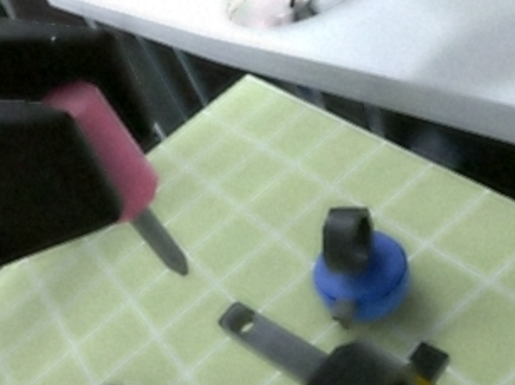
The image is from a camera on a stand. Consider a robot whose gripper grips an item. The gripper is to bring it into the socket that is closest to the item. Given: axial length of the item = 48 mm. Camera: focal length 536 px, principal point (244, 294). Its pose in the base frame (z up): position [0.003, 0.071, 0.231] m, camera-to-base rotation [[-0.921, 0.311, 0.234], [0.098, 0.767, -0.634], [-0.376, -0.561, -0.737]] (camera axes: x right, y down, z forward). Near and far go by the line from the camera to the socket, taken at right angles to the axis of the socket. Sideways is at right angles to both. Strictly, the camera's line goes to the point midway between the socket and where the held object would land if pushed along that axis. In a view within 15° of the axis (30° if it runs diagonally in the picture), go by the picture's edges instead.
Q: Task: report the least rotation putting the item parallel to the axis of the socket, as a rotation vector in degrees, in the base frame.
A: [0, -1, 0]

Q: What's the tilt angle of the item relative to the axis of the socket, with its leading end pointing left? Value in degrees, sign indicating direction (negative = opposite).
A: 0

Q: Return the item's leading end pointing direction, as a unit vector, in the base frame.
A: [-0.01, 0.00, -1.00]

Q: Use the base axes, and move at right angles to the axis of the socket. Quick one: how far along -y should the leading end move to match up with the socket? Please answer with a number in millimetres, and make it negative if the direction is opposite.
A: 1.8

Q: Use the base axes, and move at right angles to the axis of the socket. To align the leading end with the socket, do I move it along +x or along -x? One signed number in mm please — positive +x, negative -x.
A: -3.9

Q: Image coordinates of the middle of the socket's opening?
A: (242, 321)

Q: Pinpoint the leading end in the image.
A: (185, 273)

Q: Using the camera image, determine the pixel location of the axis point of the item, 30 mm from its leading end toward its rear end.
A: (114, 184)

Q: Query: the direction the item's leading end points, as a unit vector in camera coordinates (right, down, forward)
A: [0.39, 0.56, 0.73]

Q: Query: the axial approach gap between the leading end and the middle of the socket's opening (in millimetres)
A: 26.6 mm

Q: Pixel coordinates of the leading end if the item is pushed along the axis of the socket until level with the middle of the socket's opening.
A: (230, 330)

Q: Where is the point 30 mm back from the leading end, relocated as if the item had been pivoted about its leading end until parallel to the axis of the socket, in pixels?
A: (116, 183)
